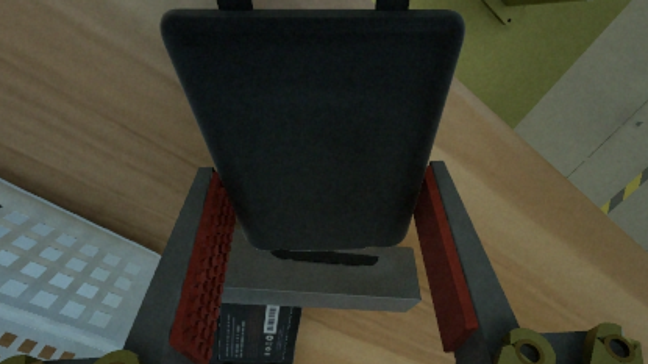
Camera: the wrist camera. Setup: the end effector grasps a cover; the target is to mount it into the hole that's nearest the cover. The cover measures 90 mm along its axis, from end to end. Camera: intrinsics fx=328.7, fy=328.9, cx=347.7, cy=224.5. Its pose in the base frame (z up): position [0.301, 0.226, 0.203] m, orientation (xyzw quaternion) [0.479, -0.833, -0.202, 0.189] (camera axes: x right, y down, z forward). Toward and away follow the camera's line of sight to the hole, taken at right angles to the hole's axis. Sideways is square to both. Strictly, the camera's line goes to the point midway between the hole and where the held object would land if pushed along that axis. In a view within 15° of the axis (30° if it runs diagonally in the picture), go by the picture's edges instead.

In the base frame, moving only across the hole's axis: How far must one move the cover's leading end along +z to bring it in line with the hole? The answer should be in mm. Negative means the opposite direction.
-20.3
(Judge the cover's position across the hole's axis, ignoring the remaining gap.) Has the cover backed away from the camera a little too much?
No
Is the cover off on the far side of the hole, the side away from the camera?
No
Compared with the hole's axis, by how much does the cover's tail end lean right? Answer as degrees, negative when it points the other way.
-15
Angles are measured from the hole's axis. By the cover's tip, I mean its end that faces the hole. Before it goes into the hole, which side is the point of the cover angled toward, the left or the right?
It's angled toward the right.
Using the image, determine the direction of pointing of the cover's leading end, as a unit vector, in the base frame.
[-0.83, 0.41, -0.38]
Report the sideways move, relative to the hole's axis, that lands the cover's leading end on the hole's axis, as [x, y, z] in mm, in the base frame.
[0.8, -14.4, -20.3]
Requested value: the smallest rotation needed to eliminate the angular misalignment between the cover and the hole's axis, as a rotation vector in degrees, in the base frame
[2, -7, -13]
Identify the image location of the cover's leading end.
(327, 246)
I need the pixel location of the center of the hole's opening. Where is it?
(325, 257)
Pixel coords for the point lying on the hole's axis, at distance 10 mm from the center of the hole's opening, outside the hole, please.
(329, 249)
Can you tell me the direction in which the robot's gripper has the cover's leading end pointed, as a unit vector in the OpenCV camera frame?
[-0.02, 0.59, 0.81]
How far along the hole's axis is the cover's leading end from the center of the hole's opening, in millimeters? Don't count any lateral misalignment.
53.8 mm
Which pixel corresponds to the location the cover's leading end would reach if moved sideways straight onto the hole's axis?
(350, 205)
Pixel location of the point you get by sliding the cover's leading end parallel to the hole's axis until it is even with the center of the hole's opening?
(306, 292)
